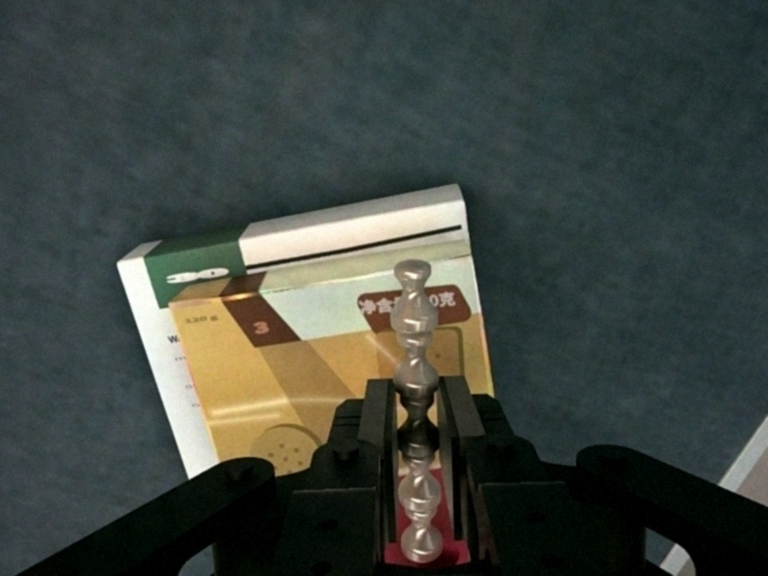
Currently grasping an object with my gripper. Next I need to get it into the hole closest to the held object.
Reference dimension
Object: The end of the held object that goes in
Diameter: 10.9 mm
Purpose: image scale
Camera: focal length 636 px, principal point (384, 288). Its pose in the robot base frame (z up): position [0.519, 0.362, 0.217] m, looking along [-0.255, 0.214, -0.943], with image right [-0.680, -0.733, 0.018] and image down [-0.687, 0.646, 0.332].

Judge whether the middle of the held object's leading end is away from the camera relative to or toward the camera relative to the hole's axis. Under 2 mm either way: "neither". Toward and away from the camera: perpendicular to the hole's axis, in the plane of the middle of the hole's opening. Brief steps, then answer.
Leading end at (422, 549), hole at (436, 555)
Gap along the axis ≈ 2.3 mm
Pushed straight in, it lands at (423, 556)
Its miss has a component of 1.6 px away from the camera
Scale that way ≈ 2.75 px/mm
Offset = 1.6 / 2.75 = 0.6 mm
Final answer: neither
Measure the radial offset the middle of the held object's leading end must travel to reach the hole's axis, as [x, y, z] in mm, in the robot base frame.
[-1.9, -3.0, 0.4]
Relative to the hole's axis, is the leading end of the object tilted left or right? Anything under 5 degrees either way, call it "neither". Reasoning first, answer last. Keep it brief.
Leading end at (422, 549)
50 mm back along its center line: (416, 381)
If it were straight, that would be at (386, 384)
The difference has a component of 29.9 px right
At about 4.18 px/mm, that's 29.9 / 4.18 = 7.2 mm
Its rear end leans asin(7.2 / 50) = 8° that way, so its leading end points left
Final answer: Left
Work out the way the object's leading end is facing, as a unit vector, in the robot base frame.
[-0.76, 0.65, 0.00]
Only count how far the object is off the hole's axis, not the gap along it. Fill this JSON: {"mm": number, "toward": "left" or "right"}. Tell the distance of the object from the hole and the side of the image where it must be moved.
{"mm": 3.5, "toward": "right"}
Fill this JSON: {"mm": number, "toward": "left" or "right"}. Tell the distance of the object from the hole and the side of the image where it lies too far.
{"mm": 3.5, "toward": "left"}
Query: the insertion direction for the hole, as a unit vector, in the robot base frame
[-0.85, 0.53, 0.00]
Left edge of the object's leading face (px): (401, 551)
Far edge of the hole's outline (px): (433, 539)
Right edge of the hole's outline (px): (459, 550)
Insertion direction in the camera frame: [0.19, 0.93, 0.33]
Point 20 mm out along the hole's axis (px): (424, 493)
